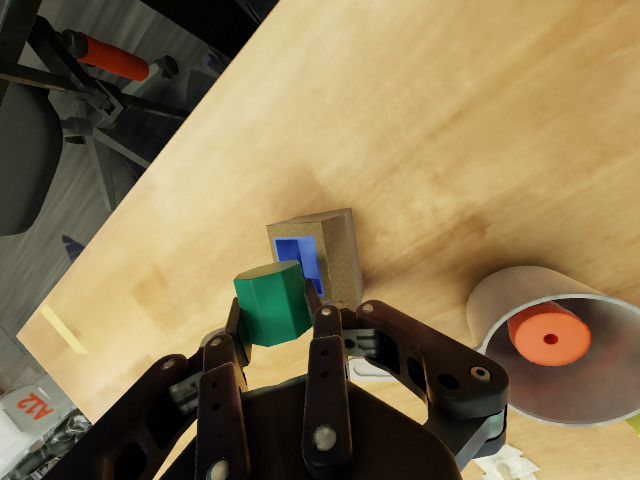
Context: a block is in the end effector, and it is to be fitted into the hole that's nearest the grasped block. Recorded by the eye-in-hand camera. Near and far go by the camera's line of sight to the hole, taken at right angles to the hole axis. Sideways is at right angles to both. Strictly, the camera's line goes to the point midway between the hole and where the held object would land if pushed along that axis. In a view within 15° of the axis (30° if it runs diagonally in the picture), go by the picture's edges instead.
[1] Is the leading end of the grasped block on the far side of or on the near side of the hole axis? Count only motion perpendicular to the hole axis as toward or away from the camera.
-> near side
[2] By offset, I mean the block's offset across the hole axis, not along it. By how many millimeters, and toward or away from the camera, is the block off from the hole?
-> 8.2 mm toward the camera.
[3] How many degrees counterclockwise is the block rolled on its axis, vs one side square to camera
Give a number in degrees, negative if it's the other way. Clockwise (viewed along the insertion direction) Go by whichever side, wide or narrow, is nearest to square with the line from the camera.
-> -20
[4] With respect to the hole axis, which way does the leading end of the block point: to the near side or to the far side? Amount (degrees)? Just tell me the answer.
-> 6° to the far side
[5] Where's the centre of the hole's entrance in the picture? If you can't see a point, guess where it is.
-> (297, 265)
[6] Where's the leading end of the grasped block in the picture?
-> (295, 287)
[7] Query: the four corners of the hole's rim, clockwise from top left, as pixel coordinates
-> (274, 239), (312, 239), (322, 294), (284, 287)
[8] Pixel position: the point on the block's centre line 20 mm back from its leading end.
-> (273, 300)
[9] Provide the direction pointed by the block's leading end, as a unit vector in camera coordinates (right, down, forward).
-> [0.58, -0.21, 0.79]
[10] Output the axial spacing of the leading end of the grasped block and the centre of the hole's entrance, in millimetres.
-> 15.9
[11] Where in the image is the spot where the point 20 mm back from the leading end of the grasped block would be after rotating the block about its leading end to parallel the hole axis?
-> (271, 300)
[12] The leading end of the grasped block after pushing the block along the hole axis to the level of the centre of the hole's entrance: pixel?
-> (312, 279)
